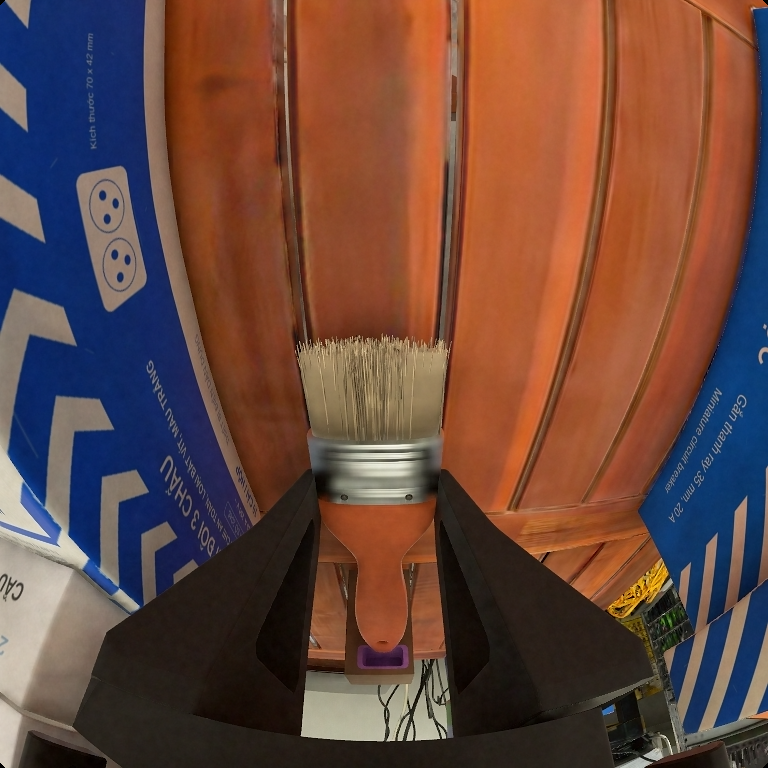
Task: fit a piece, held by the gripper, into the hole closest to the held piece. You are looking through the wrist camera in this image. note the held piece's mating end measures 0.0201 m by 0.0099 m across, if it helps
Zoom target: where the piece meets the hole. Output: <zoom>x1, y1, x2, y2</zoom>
<zoom>340, 590, 450, 700</zoom>
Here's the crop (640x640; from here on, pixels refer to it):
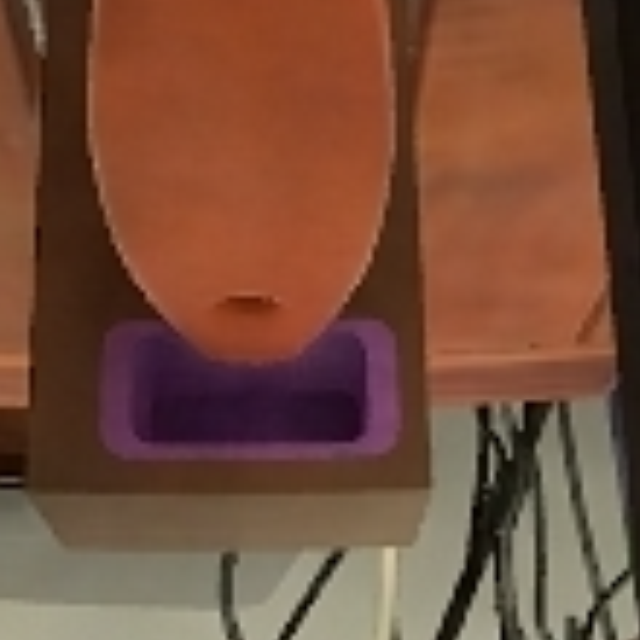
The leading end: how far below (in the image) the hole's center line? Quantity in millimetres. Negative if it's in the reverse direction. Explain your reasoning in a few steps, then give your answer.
Leading end at [251, 332], hole at [249, 389]
Gap along the axis ≈ 5.8 mm
Pushed straight in, it lands at [252, 346]
Its miss has a component of 42.8 px up in the image
Scale that way ≈ 9.93 px/mm
Offset = 42.8 / 9.93 = 4.3 mm
So: -4.3
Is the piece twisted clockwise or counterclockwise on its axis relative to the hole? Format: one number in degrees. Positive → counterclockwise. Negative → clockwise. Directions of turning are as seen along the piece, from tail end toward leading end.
-1
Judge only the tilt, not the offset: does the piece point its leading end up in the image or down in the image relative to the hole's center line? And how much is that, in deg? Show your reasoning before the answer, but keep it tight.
Leading end at [251, 332]
50 mm back along its center line: [240, 72]
If it were straight, that would be at [237, 165]
The difference has a component of 95.4 px up in the image
At about 12.68 px/mm, that's 95.4 / 12.68 = 7.5 mm
Its tail end leans asin(7.5 / 50) = 9° that way, so its leading end points down in the image
So: down, 9°
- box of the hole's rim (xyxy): [130, 332, 370, 444]
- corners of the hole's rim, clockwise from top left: [131, 334], [366, 332], [370, 441], [130, 444]
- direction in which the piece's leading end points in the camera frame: [0.01, 0.89, 0.45]
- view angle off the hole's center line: 13°
